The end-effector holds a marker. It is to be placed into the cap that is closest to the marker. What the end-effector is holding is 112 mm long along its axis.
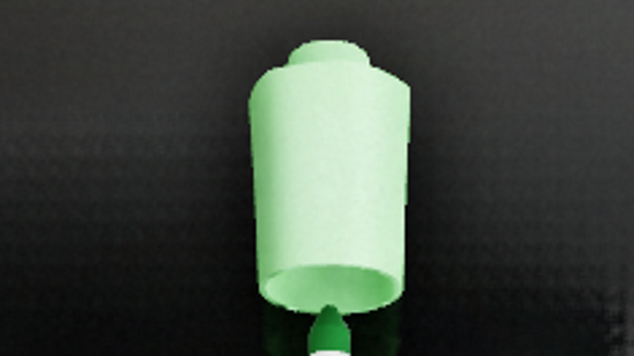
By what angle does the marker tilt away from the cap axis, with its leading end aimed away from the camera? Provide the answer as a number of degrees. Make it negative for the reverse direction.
8
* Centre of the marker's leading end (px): (329, 307)
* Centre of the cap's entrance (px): (330, 289)
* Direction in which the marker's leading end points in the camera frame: [0.02, -0.70, 0.72]
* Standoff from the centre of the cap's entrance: 2.1 mm
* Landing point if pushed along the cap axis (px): (329, 288)
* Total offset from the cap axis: 0.4 mm
